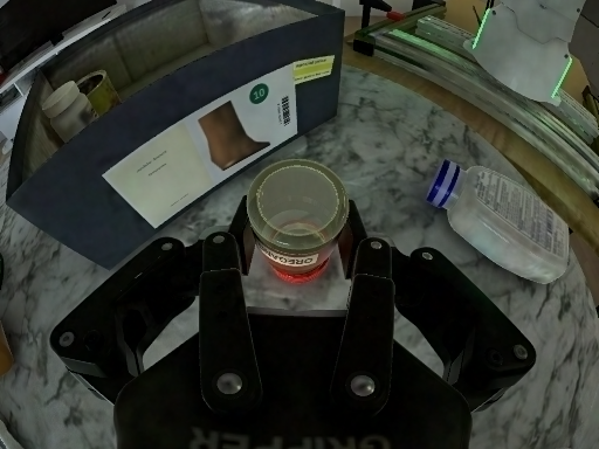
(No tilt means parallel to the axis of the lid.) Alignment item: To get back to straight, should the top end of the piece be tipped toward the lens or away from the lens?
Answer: The top end should be tipped 3° away from the lens.

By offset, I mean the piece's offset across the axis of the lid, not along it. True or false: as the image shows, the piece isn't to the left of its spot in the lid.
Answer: False

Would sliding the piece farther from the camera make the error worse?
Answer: No

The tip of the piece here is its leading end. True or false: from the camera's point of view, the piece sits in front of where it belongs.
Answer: True

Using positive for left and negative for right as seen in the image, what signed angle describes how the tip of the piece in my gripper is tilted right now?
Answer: 4°
